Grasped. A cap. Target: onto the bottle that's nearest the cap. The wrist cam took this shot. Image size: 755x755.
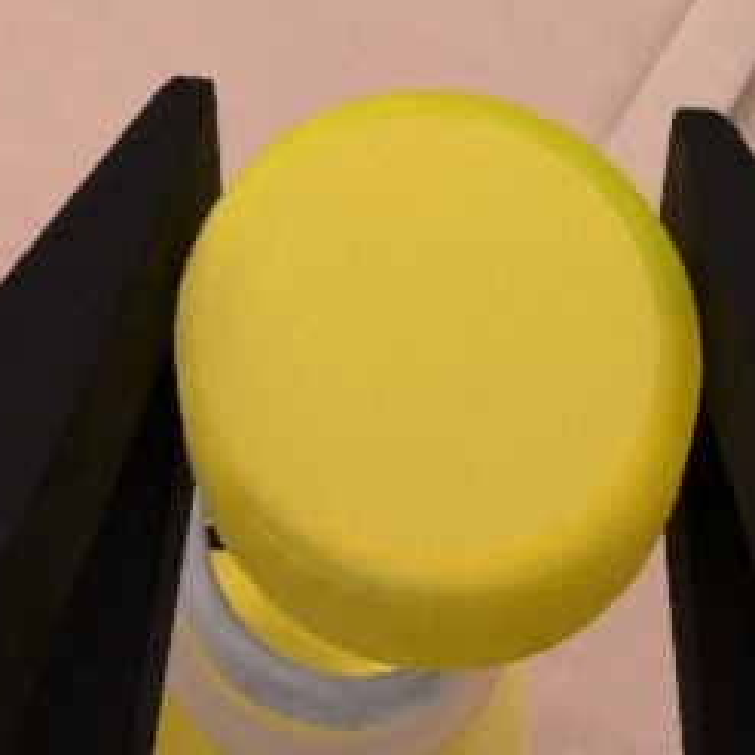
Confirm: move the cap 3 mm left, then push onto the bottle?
Not yet. Tilt the cap's rear end 7° right, pivoting on its lower end. Then make that move, and guide it straight on.
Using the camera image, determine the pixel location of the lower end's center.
[430, 409]
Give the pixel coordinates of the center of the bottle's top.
[344, 519]
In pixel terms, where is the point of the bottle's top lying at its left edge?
[177, 517]
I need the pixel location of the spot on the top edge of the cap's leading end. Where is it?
[414, 178]
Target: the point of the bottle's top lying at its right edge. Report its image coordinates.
[511, 520]
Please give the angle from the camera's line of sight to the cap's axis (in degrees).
15°
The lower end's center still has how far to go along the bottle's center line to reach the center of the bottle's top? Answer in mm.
Unclear from nearly end-on: about 16 to 33 mm. A side view would settle it.
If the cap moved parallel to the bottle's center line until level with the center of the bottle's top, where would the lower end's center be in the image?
[379, 512]
